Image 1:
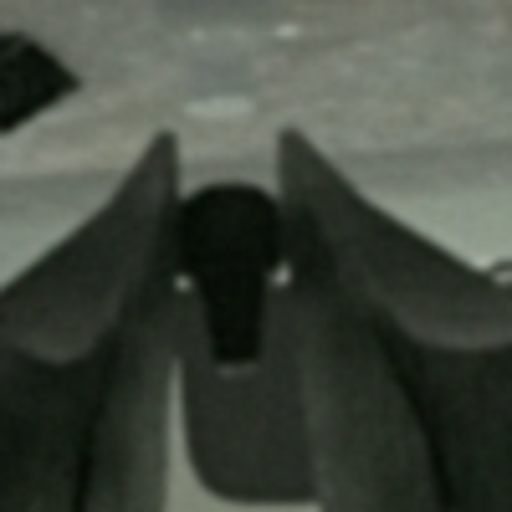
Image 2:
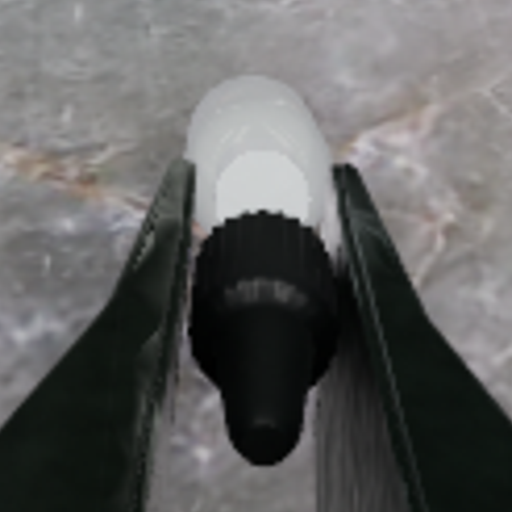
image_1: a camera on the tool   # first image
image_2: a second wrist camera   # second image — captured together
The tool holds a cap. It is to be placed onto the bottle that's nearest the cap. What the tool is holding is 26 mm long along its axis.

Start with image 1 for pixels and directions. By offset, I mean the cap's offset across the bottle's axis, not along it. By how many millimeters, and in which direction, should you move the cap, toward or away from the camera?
4.1 mm away from the camera

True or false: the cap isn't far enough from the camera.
True

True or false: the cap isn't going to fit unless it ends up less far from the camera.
False

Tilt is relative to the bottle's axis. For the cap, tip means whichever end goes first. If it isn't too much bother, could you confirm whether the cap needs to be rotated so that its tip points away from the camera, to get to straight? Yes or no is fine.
No

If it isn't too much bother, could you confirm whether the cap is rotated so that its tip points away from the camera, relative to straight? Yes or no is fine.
Yes

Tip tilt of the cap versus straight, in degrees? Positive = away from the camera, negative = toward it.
+20°
